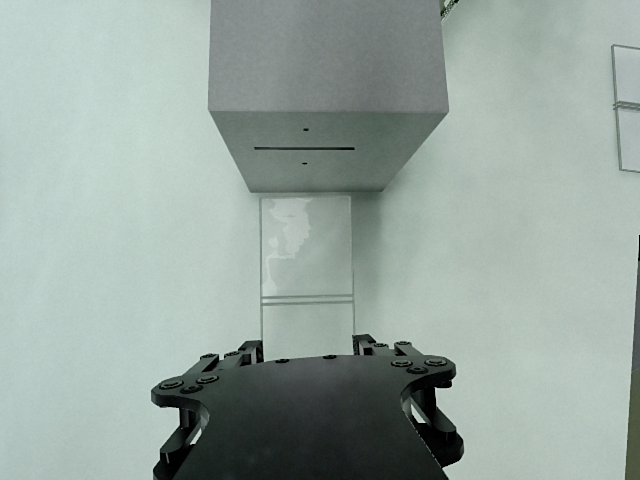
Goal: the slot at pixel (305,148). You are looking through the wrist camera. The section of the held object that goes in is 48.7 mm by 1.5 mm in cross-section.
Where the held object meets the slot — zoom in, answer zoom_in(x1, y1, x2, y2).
zoom_in(150, 100, 460, 410)
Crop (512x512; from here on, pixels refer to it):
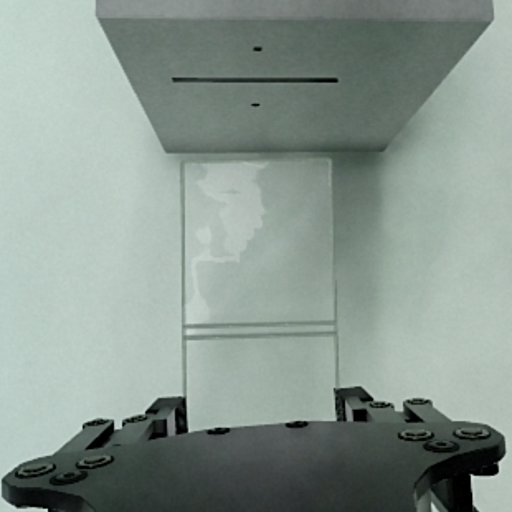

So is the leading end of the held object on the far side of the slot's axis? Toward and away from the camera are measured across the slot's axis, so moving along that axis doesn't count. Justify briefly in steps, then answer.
Leading end at (256, 159), slot at (256, 80)
Gap along the axis ≈ 20.5 mm
Pushed straight in, it lands at (255, 98)
Its miss has a component of 18.5 px to the far side
Scale that way ≈ 1.32 px/mm
Offset = 18.5 / 1.32 = 14.0 mm
=> yes

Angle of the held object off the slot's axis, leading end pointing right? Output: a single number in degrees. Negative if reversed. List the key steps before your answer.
Leading end at (256, 159)
50 mm back along its center line: (260, 315)
If it were straight, that would be at (259, 316)
The difference has a component of 0.2 px right
At about 3.21 px/mm, that's 0.2 / 3.21 = 0.1 mm
Its back end leans asin(0.1 / 50) = 0° that way
=> 0

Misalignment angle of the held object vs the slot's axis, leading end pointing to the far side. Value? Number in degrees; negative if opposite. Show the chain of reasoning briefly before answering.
If it were straight, the held object would be seen about 73° from end-on
It's seen about 78° from end-on
Its back end leans 78 - 73 = 5° to the far side, so its leading end points to the near side
=> -5

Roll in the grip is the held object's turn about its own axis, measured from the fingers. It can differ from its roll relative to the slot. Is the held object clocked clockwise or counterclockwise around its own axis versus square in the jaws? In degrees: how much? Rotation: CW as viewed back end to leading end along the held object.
1° clockwise

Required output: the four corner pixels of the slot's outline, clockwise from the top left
(171, 77), (339, 78), (338, 82), (173, 82)
